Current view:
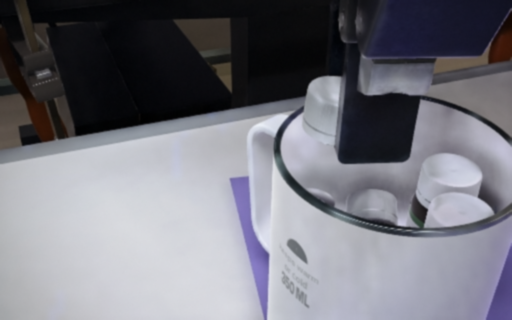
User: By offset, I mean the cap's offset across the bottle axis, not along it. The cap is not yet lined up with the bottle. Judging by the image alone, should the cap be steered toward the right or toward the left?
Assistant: Toward the left

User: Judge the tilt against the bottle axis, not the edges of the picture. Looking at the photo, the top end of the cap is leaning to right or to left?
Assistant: right

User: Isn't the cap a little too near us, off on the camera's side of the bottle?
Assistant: Yes
